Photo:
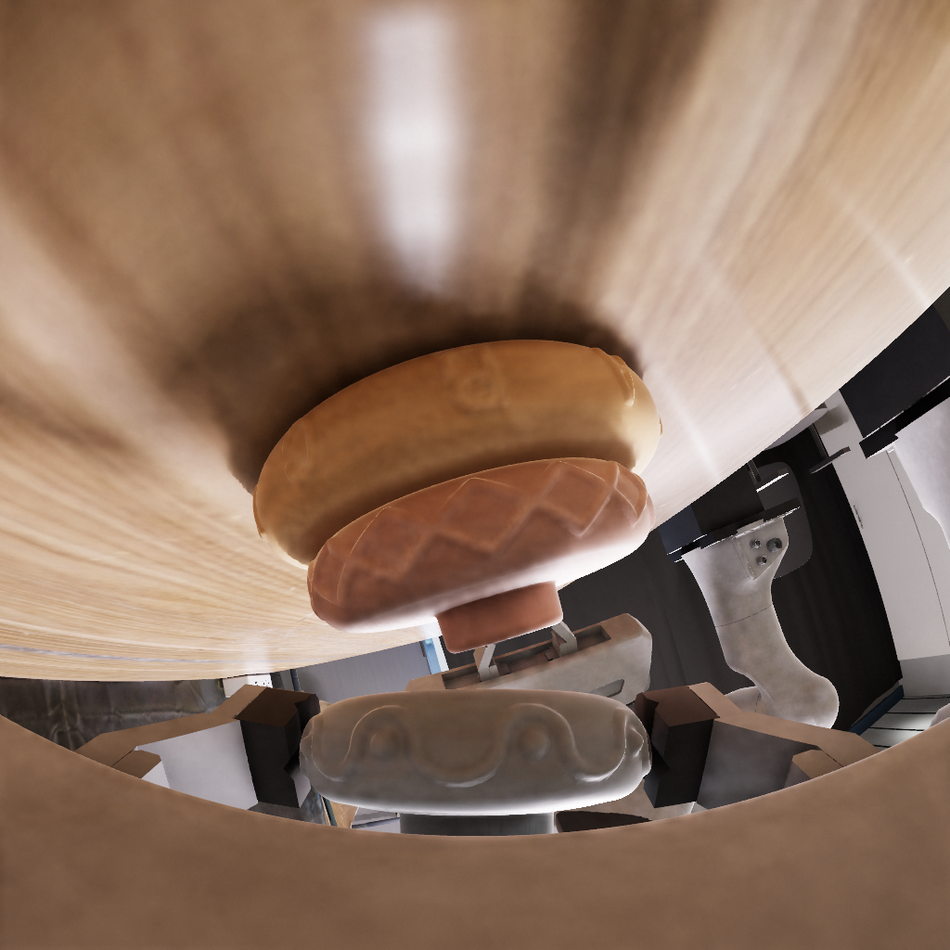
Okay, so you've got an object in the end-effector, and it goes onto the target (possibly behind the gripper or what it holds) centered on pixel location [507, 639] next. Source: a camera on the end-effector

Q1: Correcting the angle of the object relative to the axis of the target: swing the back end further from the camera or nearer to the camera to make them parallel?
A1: further
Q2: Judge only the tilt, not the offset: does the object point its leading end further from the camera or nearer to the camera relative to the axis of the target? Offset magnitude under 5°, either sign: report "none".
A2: further
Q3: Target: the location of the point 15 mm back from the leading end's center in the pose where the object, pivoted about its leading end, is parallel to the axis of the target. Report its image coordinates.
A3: (497, 790)
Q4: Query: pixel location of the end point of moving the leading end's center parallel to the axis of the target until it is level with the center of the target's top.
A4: (456, 653)
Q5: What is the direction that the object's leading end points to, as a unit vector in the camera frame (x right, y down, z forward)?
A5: [-0.01, -0.77, 0.64]
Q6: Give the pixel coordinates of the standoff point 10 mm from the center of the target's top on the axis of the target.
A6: (520, 682)
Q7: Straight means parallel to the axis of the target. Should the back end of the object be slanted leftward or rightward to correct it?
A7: It should be slanted rightward.
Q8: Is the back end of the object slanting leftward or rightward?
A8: It slants leftward.
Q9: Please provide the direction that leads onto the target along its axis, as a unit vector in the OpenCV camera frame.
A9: [-0.27, -0.90, 0.34]
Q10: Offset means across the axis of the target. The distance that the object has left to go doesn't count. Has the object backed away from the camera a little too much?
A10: No
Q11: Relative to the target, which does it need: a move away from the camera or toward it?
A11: away
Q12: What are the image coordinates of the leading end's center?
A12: (475, 719)
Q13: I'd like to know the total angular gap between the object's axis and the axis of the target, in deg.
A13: 24
